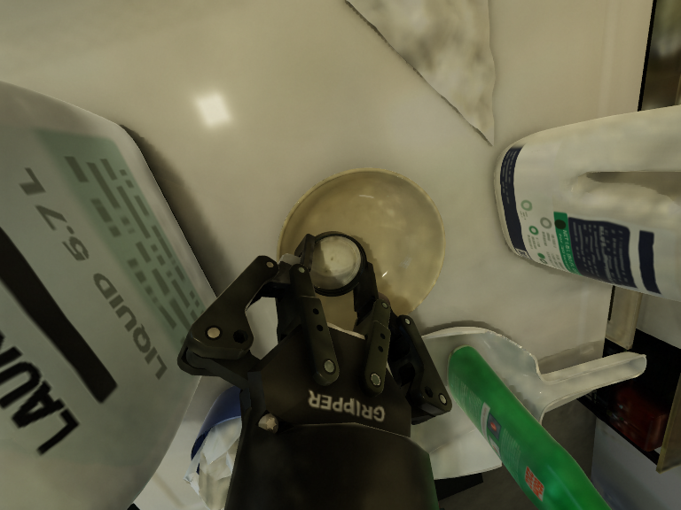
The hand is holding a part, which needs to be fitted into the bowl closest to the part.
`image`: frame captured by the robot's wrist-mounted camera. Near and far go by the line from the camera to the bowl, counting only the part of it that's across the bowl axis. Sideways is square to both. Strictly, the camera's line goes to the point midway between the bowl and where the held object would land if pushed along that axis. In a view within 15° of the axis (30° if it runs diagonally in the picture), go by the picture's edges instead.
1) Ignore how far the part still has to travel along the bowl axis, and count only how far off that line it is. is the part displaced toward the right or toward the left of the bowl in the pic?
toward the left

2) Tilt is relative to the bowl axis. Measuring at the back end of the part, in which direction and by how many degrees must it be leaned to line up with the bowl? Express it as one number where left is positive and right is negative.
+5°

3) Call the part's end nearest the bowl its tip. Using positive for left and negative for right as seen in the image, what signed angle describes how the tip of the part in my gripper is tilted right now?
5°

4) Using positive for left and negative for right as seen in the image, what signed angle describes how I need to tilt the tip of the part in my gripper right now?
-5°

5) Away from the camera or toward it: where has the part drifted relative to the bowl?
Toward it

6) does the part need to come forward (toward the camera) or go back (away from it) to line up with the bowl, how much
back, 15 mm
